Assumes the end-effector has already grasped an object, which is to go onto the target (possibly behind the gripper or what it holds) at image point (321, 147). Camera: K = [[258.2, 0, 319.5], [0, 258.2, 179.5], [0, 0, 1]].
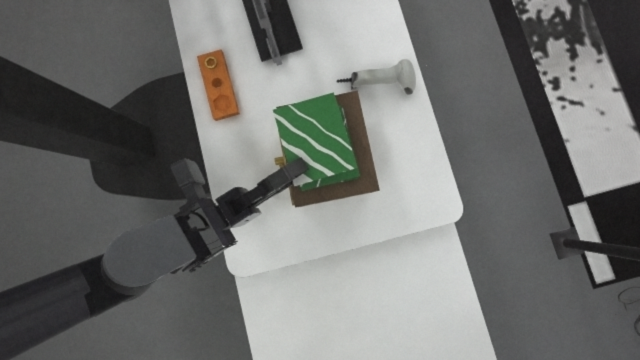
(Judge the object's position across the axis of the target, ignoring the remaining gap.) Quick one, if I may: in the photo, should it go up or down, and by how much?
Down, 7.5 mm
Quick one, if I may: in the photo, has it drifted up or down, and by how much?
Up, 7.5 mm
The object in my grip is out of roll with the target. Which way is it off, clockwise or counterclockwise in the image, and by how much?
Counterclockwise, by 2°.
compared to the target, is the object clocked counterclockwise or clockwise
counterclockwise
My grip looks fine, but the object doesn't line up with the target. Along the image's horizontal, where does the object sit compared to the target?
To the left of it.
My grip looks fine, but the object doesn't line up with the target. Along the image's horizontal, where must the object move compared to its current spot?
To the right of it.
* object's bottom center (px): (314, 139)
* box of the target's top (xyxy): [283, 105, 360, 191]
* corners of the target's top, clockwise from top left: (283, 119), (341, 105), (360, 176), (301, 191)
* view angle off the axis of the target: 13°
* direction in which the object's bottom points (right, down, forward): [0.01, 0.12, 0.99]
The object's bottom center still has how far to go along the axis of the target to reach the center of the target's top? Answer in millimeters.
Hard to tell when looking along the axis: probably 0 to 47 mm. A look from the side would settle it.
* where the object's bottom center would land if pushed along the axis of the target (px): (315, 143)
